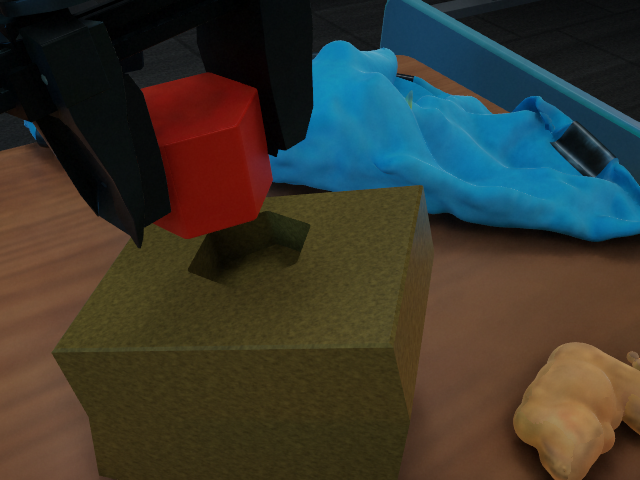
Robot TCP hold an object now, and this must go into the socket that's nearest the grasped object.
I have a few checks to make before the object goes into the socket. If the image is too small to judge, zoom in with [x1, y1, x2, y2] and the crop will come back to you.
[70, 90, 440, 460]
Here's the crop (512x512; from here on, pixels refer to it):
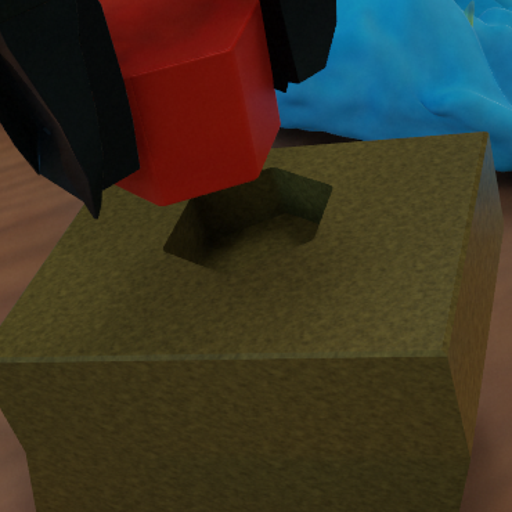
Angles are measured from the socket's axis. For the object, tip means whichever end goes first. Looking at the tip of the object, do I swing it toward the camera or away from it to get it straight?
Toward
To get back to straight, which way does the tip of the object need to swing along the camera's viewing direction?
Toward the camera
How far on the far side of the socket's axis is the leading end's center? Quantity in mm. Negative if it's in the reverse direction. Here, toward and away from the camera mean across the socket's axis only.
-3.8
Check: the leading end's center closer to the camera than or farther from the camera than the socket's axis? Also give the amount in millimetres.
3.8 mm closer
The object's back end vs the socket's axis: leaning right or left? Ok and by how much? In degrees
5° right
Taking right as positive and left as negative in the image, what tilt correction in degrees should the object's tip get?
5°
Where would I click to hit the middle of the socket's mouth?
x=248, y=217
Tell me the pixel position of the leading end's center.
x=190, y=149
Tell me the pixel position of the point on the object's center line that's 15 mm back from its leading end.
x=173, y=80
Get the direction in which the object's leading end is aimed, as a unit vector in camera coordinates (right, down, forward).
[0.10, 0.78, 0.62]
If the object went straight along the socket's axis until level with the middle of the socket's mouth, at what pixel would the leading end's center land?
x=222, y=237
